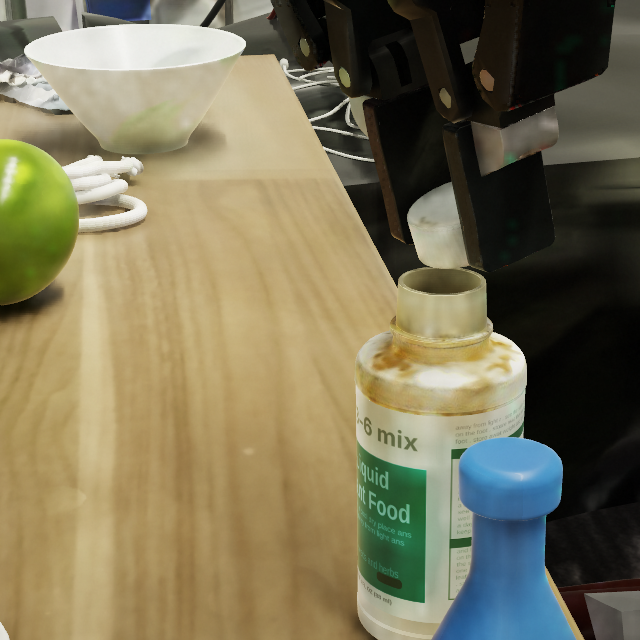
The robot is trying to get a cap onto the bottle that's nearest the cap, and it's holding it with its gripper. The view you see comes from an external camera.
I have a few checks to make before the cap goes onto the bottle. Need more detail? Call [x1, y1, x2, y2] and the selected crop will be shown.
[310, 140, 550, 380]
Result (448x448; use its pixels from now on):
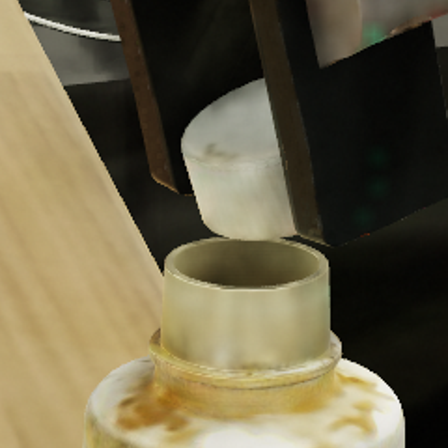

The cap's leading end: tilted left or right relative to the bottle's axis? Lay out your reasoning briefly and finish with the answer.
Leading end at (301, 188)
10 mm back along its center line: (279, 122)
If it were straight, that would be at (302, 115)
The difference has a component of 22.8 px left
At about 7.74 px/mm, that's 22.8 / 7.74 = 2.9 mm
Its top leans asin(2.9 / 10) = 17° that way, so its leading end points right
=> right

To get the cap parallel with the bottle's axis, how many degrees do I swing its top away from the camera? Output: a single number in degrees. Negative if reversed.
9

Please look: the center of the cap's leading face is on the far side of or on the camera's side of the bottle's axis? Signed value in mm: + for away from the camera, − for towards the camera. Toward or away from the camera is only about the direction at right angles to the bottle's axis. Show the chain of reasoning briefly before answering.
Leading end at (301, 188), bottle at (246, 261)
Gap along the axis ≈ 7.4 mm
Pushed straight on, it lands at (300, 242)
Its miss has a component of 20.0 px away from the camera
Scale that way ≈ 2.48 px/mm
Offset = 20.0 / 2.48 = 8.1 mm
=> 8.1
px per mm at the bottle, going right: 7.7
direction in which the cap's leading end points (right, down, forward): [0.32, 0.84, 0.44]
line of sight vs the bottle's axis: 71°
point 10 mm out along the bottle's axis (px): (247, 187)
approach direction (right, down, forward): [0.02, 0.94, 0.35]
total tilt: 19°
